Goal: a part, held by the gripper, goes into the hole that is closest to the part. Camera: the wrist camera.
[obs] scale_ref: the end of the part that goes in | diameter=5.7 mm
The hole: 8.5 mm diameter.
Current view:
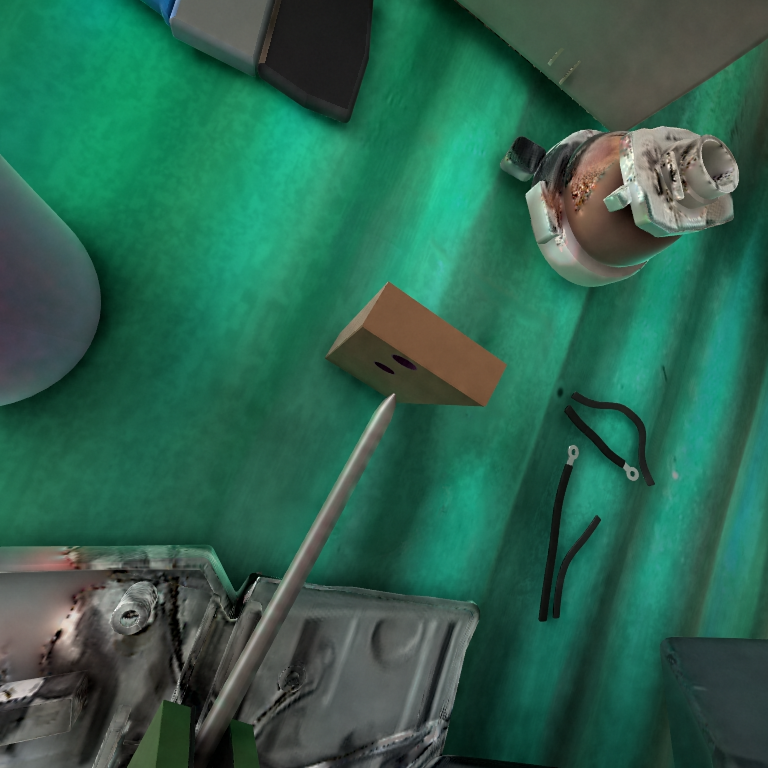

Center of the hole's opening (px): (404, 362)
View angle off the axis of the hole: 76°
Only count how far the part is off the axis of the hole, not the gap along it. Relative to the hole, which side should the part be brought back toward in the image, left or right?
Left
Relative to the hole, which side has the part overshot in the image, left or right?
Right
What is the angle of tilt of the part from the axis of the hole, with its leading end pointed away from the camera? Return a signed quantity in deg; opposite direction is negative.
5
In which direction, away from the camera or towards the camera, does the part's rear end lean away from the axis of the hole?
Towards
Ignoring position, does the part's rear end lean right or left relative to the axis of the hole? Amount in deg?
Right, 1°
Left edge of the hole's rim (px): (392, 355)
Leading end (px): (394, 394)
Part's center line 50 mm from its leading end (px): (311, 547)
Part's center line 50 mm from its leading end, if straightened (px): (311, 542)
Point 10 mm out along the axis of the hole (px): (388, 389)
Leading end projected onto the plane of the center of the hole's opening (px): (410, 366)
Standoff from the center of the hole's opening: 10.4 mm
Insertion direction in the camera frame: [0.49, -0.85, 0.17]
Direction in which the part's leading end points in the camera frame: [0.47, -0.84, 0.27]
